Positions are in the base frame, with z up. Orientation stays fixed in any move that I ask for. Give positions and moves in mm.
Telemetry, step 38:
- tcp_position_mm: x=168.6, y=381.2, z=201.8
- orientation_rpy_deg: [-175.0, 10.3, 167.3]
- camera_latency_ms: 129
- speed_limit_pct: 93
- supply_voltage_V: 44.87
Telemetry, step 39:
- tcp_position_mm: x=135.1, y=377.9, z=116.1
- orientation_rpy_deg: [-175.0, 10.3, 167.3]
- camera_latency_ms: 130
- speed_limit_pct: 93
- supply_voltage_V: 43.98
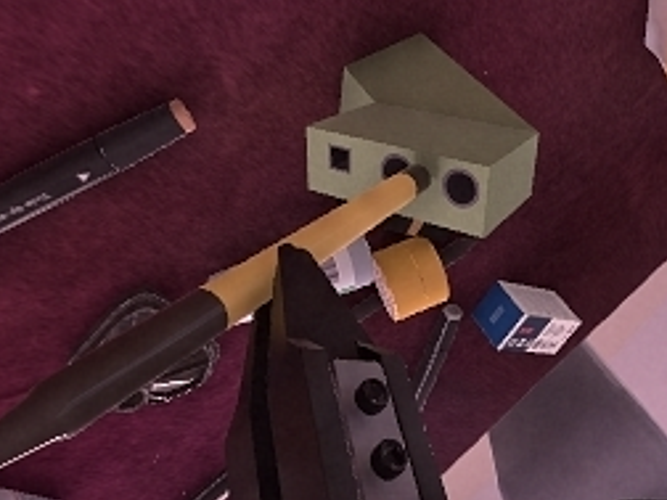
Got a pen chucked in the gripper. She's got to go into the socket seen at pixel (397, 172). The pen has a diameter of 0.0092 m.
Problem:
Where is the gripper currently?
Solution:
x=135.1, y=377.9, z=116.1
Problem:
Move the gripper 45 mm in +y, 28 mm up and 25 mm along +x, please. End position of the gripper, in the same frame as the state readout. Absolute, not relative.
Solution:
x=160.1, y=422.9, z=144.1
